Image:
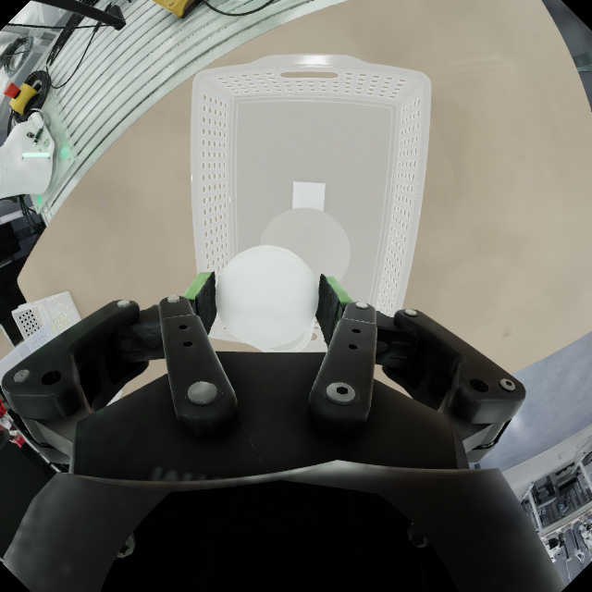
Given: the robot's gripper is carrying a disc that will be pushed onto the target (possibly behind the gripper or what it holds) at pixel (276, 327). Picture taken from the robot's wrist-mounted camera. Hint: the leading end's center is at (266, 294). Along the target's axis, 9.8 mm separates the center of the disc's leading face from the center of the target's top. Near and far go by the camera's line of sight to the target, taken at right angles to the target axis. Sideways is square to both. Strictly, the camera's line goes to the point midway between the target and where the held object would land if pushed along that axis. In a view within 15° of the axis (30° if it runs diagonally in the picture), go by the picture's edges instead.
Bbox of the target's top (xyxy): [241, 294, 313, 356]
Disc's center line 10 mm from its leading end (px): (267, 299)
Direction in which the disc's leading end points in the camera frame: [-0.11, -0.26, 0.96]
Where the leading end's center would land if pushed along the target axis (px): (270, 286)
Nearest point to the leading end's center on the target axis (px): (273, 336)
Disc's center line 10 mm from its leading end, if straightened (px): (262, 302)
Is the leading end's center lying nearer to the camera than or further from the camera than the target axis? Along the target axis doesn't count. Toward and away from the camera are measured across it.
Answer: Nearer
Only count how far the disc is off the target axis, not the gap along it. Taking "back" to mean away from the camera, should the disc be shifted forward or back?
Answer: back
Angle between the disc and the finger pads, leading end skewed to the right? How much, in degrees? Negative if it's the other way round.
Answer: 0.0
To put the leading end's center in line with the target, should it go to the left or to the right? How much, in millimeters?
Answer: 12.8 mm right
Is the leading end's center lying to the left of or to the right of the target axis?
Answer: Left
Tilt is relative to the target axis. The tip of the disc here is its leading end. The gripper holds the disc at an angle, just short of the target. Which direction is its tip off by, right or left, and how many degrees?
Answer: Left, 8.6 degrees
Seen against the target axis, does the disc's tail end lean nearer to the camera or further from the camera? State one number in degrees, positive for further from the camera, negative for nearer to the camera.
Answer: -16.0
